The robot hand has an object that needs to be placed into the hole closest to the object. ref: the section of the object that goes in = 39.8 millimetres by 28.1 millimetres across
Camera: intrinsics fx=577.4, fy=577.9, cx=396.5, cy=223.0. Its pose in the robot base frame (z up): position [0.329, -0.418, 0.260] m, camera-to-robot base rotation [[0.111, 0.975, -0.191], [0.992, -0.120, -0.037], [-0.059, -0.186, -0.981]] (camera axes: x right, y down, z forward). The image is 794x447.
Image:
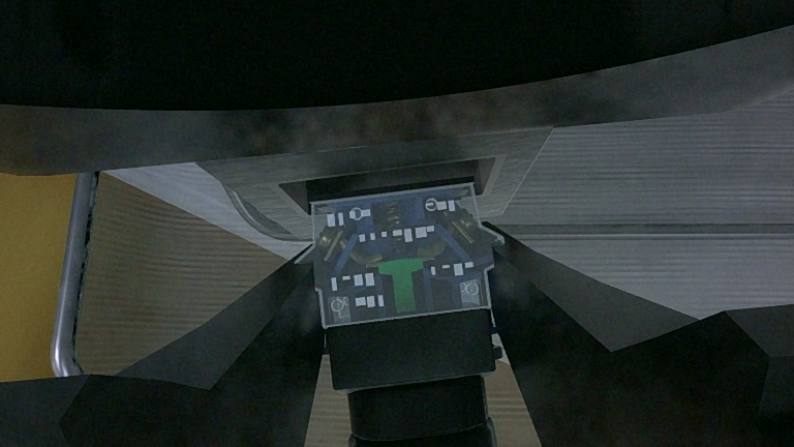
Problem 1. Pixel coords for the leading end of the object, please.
(392, 196)
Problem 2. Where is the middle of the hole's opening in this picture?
(391, 190)
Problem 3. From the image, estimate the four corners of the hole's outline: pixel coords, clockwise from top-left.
(276, 183), (496, 156), (482, 195), (309, 216)
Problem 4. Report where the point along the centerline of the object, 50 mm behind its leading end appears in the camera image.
(421, 436)
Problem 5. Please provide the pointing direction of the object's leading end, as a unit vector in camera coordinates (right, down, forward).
[-0.12, -0.99, 0.09]
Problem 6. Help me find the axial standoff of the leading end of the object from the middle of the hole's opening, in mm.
2.7 mm
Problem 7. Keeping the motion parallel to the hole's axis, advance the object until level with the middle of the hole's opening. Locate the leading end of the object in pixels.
(391, 183)
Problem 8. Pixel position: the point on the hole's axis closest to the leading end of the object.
(392, 201)
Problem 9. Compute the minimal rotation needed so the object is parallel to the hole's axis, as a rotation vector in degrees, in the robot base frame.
[0, -6, 0]
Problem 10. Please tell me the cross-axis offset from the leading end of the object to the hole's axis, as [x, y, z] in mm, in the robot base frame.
[0.0, -0.4, -5.4]
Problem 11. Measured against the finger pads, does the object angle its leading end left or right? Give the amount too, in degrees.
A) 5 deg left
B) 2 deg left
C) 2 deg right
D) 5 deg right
B
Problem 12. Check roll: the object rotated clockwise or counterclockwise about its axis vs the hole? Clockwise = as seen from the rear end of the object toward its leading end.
clockwise
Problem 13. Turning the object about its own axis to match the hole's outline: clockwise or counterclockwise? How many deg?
counterclockwise, 2 deg
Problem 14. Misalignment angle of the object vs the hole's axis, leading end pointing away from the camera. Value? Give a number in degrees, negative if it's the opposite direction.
-6
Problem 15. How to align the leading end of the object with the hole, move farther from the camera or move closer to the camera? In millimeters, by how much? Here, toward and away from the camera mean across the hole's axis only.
farther, 5.4 mm
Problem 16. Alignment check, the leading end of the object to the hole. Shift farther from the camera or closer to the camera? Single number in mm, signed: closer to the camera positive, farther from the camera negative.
-5.4
